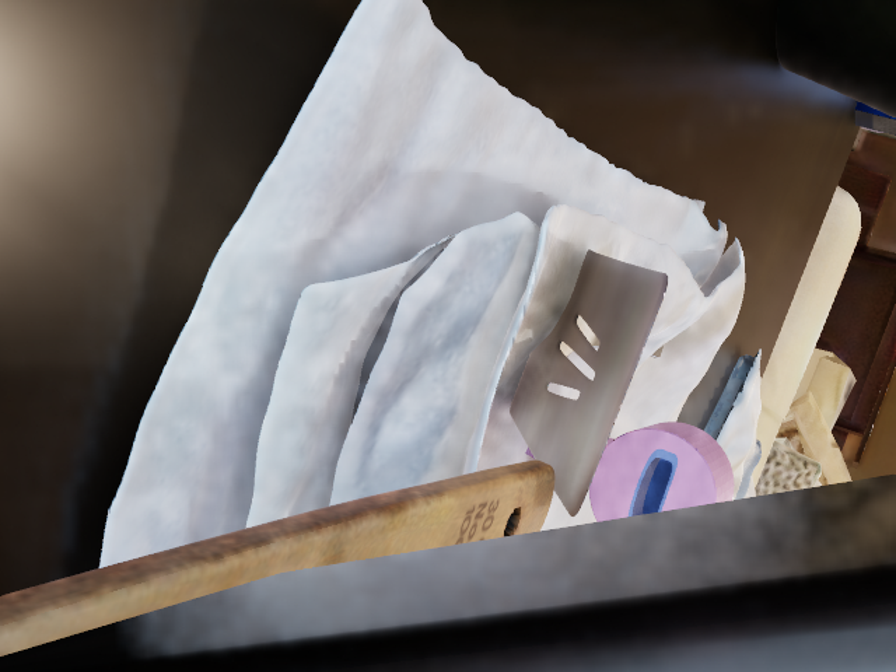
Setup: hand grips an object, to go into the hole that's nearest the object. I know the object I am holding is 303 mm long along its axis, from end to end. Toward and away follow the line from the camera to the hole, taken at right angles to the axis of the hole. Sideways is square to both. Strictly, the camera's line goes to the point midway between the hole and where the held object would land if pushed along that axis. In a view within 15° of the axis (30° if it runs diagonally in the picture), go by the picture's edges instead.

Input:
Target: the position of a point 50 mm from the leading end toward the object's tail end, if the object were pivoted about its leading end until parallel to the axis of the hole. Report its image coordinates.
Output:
[439, 544]

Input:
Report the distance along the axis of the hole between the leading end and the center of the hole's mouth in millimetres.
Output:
103 mm

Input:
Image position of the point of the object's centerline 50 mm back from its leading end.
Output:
[431, 541]

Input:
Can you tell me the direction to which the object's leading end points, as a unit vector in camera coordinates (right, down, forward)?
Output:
[0.44, 0.01, 0.90]

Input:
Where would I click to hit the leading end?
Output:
[535, 505]

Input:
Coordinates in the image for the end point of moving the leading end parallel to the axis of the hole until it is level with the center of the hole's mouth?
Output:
[649, 459]

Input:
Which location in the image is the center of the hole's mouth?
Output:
[650, 493]

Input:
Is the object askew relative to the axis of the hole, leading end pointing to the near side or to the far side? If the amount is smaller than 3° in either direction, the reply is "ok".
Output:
ok

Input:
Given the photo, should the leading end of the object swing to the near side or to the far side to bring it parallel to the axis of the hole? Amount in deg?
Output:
far side, 1°

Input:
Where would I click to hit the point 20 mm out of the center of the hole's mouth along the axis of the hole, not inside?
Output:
[633, 502]

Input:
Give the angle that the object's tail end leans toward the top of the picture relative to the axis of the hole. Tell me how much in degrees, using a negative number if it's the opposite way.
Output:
1

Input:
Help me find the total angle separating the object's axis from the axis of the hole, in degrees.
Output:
2°

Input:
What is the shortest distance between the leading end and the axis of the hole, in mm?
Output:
10 mm
